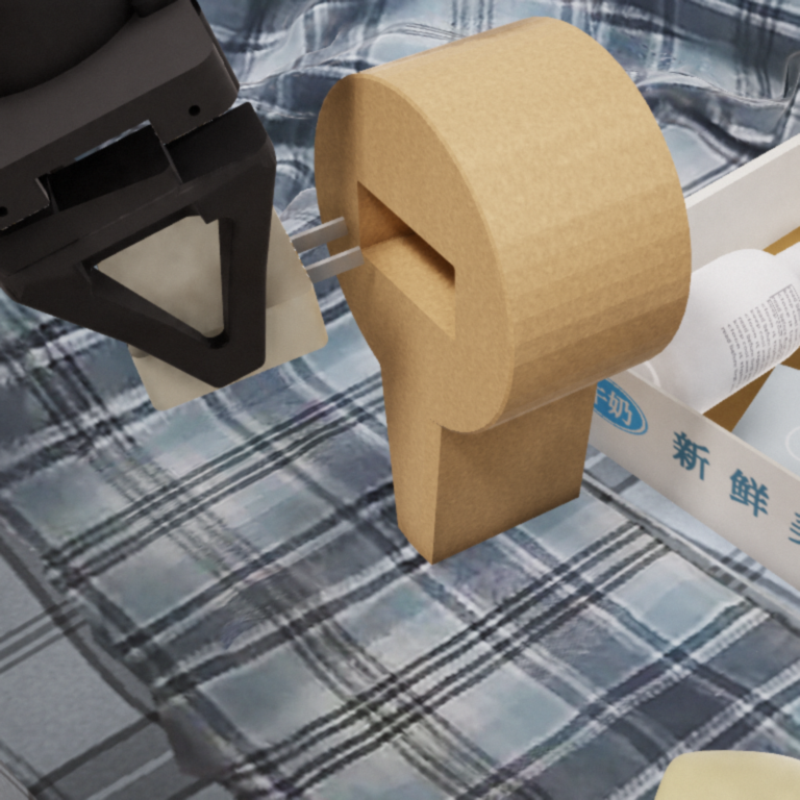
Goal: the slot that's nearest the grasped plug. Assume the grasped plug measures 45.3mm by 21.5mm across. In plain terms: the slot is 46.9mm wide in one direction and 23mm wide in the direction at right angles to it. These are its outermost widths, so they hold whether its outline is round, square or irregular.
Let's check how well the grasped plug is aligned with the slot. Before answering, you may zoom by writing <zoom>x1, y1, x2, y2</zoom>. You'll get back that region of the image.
<zoom>100, 50, 560, 510</zoom>
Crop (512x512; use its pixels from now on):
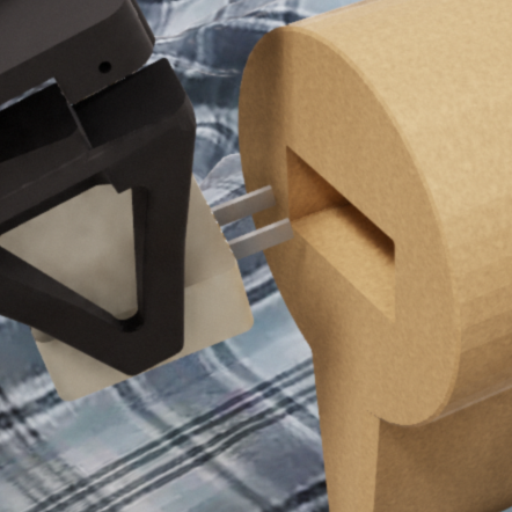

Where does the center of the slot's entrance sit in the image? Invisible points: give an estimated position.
(339, 232)

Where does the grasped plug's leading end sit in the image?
(282, 211)

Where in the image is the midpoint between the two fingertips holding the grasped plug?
(130, 301)

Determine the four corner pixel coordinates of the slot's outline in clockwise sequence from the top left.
(285, 144), (394, 241), (394, 324), (289, 224)

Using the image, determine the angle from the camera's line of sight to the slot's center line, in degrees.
65°

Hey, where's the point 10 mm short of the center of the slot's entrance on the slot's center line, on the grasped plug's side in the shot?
(302, 246)

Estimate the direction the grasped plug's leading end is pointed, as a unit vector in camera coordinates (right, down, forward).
[0.92, -0.37, 0.11]

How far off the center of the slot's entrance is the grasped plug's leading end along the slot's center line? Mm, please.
2.5 mm

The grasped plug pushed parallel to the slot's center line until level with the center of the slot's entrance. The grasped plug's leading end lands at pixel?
(291, 207)

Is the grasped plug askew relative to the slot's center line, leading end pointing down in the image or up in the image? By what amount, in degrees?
Up, 1°

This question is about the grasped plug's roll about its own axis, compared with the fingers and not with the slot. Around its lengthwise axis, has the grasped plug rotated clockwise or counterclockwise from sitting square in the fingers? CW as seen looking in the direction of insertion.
Clockwise

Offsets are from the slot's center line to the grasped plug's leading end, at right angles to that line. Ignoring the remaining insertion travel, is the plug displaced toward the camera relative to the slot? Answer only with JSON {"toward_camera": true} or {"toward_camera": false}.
{"toward_camera": false}

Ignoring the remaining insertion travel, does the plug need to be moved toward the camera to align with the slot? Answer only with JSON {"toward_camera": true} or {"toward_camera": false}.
{"toward_camera": true}

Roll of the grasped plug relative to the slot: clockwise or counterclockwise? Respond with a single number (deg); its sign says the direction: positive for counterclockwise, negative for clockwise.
-6

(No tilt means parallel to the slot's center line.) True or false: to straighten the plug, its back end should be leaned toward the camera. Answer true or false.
true

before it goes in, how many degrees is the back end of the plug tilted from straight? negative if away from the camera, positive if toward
-16°
